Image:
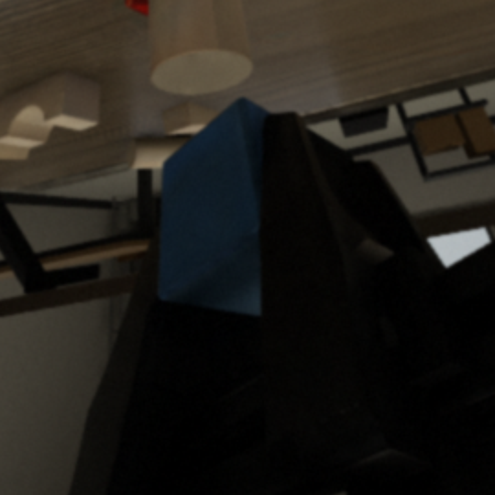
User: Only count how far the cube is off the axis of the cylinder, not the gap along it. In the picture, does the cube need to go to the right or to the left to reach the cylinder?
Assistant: It needs to go to the left.

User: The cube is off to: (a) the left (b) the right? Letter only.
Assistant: b

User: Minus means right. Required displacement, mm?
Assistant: 7.7 mm

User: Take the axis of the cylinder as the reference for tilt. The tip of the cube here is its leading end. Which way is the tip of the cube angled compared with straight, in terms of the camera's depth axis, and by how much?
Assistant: Away from the camera, 24°

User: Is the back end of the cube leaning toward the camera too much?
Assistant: Yes

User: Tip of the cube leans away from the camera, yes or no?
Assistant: Yes

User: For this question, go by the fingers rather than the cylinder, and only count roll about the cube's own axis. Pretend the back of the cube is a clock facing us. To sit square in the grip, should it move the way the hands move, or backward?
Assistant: It should move backward, 6°.
